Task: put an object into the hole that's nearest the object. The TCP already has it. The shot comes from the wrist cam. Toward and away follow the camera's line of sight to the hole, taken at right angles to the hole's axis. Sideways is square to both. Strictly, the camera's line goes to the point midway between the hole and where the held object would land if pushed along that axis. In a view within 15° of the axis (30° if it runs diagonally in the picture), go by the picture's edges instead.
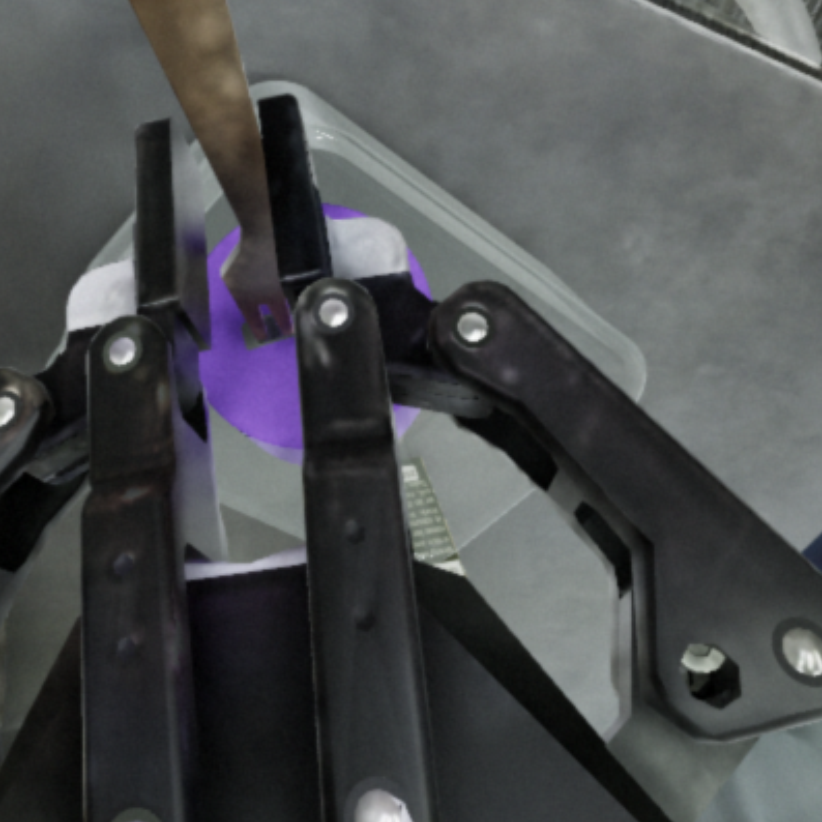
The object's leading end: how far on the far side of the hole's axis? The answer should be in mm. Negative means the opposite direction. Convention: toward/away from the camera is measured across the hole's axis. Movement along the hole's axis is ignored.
-3.4
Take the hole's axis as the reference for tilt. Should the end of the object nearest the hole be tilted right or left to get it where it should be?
right
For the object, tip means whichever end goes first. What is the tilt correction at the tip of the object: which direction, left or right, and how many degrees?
Right, 2°
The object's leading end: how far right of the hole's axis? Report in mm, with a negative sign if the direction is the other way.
-2.3
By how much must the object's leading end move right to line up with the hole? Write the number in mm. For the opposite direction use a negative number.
2.3
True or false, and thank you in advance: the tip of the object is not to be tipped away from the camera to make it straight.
False
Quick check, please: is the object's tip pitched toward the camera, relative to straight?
Yes
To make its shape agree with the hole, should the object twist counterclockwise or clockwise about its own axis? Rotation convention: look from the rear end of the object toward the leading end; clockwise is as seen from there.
Counterclockwise
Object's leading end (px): [301, 327]
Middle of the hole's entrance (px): [305, 317]
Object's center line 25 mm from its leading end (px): [287, 291]
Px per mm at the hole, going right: 3.7
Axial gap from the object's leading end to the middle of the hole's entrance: 4.5 mm
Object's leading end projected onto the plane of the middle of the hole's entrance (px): [303, 332]
